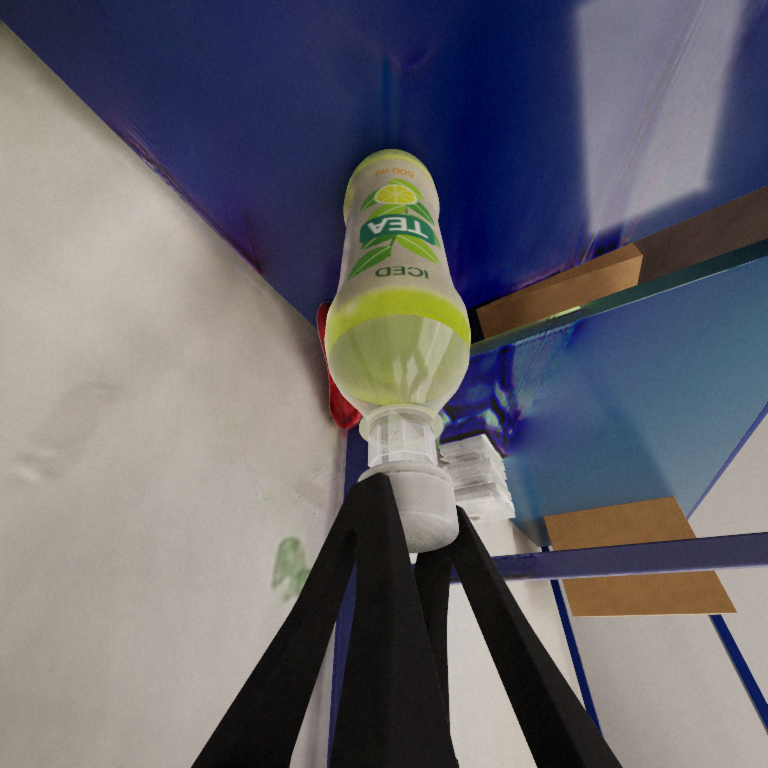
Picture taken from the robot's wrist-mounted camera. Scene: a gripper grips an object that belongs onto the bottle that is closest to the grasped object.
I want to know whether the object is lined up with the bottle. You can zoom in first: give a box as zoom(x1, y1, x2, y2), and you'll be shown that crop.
zoom(320, 380, 490, 550)
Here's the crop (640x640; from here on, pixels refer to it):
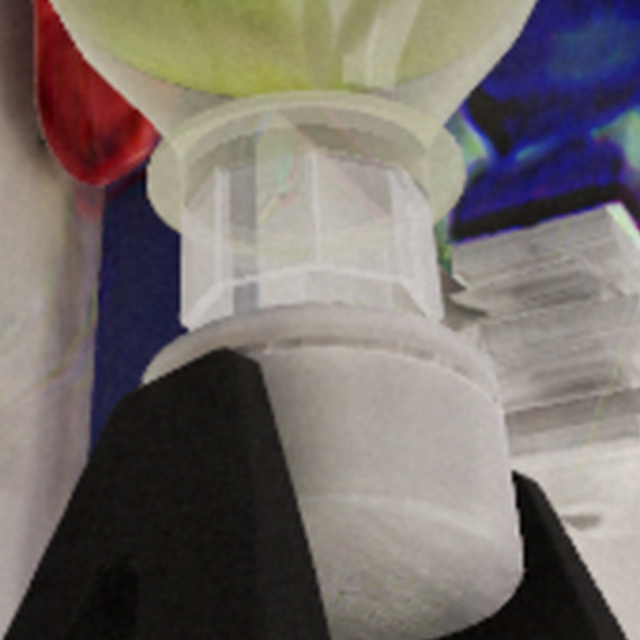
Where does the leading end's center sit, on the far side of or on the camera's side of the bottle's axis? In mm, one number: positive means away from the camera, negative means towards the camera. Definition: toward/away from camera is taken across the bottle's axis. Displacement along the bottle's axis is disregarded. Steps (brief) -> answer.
Leading end at (317, 400), bottle at (312, 320)
Gap along the axis ≈ 9.2 mm
Pushed straight on, it lands at (312, 299)
Its miss has a component of 20.7 px towards the camera
Scale that way ≈ 4.32 px/mm
Offset = 20.7 / 4.32 = 4.8 mm
So: -4.8
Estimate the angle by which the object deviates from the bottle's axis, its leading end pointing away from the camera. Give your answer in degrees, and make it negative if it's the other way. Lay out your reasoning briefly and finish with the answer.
If it were straight, the object would be seen about 71° from end-on
It's seen about 62° from end-on
Its rear end leans 71 - 62 = 9° towards the camera, so its leading end points away from the camera
So: 9
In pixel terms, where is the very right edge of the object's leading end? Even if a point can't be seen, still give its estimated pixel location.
(497, 394)
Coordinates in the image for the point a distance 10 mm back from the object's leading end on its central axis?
(322, 514)
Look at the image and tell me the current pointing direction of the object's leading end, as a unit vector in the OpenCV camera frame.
[0.01, -0.70, 0.72]
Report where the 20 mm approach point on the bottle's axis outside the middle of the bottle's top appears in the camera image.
(324, 545)
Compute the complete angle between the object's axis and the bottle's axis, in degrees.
9
